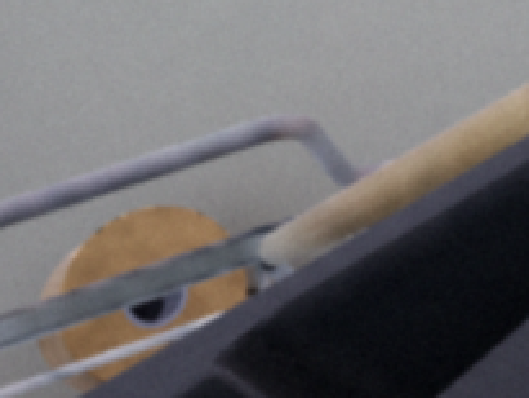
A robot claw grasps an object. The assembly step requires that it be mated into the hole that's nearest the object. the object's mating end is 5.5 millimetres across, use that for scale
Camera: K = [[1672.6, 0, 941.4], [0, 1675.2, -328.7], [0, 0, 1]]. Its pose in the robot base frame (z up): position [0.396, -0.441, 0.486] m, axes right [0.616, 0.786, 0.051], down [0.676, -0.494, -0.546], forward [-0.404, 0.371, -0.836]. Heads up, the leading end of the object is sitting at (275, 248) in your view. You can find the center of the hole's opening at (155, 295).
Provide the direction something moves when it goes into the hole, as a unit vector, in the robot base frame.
[-0.38, -0.31, -0.87]
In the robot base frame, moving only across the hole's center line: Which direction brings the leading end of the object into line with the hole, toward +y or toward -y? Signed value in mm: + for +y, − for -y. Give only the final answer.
-0.1
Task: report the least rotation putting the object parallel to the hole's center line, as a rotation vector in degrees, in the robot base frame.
[4, 0, -2]
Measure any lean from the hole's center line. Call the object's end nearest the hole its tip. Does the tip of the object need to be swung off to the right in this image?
Yes.
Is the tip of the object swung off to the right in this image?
No.
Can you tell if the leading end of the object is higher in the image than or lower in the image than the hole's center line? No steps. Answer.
lower
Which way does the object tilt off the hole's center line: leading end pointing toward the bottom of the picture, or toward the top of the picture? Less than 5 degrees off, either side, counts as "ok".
ok
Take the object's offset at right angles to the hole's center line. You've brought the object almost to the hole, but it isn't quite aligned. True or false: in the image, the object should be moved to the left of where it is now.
True
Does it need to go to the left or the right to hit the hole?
left
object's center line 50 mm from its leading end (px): (389, 191)
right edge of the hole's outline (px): (181, 297)
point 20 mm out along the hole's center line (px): (172, 287)
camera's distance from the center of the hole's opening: 38.2 cm
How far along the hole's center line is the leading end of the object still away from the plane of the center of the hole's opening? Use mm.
Unclear when looking along the axis: roughly 97 to 136 mm. A side view would settle it.
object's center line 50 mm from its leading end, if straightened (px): (362, 207)
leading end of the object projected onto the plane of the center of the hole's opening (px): (160, 303)
